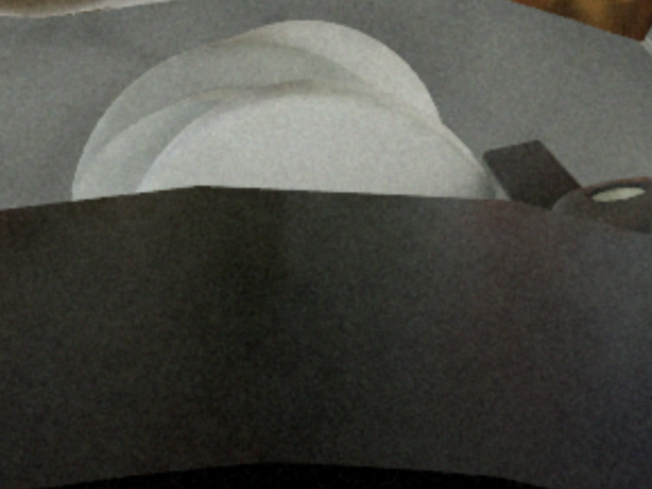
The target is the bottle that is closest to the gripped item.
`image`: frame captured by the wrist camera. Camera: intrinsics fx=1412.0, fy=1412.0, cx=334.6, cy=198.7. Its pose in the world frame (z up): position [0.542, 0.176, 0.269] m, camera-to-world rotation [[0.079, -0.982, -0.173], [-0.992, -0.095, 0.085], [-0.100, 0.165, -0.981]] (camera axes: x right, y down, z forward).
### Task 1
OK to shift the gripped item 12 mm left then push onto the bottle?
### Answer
No. Tilt the gripped item's tail end 5.8 degrees left, pivoting on its leading end. Then make that move, and slide it straight on.
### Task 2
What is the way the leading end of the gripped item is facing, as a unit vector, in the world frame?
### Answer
[0.01, 0.10, -0.99]
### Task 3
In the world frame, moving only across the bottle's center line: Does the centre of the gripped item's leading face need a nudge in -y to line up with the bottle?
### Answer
No
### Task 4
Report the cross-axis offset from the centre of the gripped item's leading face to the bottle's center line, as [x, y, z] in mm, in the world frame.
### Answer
[-0.8, 12.3, 0.0]
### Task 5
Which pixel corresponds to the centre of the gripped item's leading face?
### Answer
(316, 272)
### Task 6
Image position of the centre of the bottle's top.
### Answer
(221, 262)
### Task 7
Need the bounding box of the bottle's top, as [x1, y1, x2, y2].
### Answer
[61, 100, 385, 421]
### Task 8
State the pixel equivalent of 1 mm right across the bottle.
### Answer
8.0
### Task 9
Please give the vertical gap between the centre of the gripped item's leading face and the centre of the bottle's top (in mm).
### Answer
4 mm
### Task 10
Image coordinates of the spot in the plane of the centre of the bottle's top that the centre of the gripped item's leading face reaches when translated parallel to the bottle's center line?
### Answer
(320, 266)
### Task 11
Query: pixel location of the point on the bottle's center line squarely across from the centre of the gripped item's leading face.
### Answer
(215, 269)
